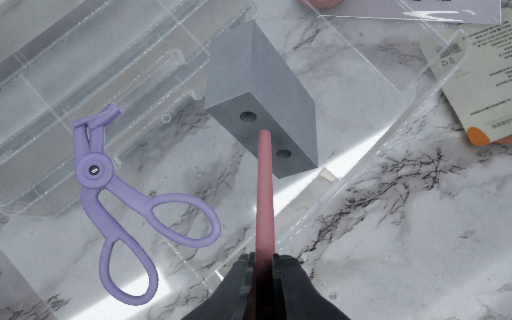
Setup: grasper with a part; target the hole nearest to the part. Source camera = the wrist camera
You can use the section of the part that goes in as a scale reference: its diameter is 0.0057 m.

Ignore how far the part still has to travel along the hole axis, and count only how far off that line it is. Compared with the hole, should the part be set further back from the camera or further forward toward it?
Further forward
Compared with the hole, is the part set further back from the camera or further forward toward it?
Further back
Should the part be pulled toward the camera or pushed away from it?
pulled
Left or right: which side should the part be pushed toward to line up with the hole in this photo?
left
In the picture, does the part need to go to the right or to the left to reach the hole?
It needs to go to the left.
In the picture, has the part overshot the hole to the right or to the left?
It has overshot to the right.
